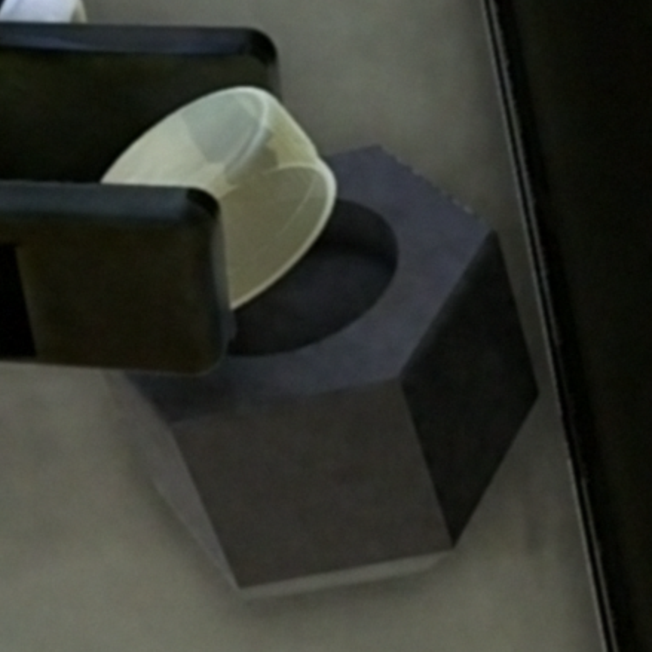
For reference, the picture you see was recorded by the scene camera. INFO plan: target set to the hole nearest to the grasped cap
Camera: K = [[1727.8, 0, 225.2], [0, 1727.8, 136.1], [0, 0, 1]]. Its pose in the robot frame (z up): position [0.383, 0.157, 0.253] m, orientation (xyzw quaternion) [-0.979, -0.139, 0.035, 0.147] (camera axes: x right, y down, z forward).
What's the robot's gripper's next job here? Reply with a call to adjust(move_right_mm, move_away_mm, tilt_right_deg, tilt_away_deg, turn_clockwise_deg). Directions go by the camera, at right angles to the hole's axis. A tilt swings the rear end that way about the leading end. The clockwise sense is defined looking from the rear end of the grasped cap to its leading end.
adjust(3.5, 2.1, 16, -8, 0)

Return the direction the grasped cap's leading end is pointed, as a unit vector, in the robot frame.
[0.68, -0.40, -0.61]

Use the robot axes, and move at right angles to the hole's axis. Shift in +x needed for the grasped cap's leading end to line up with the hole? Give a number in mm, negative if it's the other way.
+2.0

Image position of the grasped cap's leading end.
(238, 241)

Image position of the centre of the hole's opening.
(281, 272)

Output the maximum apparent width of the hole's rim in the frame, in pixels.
239

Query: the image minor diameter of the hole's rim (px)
145

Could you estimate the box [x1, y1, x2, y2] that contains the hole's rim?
[167, 197, 398, 356]

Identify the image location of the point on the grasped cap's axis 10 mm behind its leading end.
(189, 179)

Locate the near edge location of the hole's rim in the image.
(309, 345)

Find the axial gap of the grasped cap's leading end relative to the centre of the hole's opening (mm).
8.1

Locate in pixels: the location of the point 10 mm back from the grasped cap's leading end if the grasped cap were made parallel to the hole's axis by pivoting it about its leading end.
(213, 173)

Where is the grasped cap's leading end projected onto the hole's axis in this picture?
(263, 220)

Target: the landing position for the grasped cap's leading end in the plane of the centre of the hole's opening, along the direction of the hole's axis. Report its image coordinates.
(257, 293)
